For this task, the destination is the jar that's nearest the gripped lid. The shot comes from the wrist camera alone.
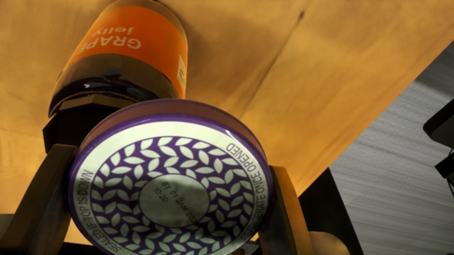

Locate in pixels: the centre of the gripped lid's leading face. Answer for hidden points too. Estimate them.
(175, 185)
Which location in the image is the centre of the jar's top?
(108, 151)
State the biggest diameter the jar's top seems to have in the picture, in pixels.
128
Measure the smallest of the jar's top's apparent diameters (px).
81
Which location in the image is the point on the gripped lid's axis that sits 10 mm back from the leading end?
(174, 205)
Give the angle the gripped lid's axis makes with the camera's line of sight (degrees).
40
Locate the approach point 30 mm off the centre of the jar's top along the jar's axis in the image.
(92, 201)
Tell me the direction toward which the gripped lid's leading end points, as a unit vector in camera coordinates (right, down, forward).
[-0.11, -0.50, 0.86]
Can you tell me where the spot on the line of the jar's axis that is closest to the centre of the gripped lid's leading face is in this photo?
(85, 224)
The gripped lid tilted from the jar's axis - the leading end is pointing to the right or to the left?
right
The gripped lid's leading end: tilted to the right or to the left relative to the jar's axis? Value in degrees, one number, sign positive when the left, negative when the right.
-2
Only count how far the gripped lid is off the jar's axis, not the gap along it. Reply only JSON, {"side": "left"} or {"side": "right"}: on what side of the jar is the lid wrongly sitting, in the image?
{"side": "right"}
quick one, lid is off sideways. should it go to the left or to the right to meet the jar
to the left
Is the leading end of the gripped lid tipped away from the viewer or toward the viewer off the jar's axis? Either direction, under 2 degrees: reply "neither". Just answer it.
away
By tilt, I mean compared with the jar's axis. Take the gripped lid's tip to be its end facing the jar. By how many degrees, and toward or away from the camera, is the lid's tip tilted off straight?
13 degrees, away from the camera.
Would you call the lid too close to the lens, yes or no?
Yes
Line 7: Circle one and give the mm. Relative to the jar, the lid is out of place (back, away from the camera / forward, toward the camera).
Forward, toward the camera, 33.1 mm
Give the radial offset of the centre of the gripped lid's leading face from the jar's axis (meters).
0.0441
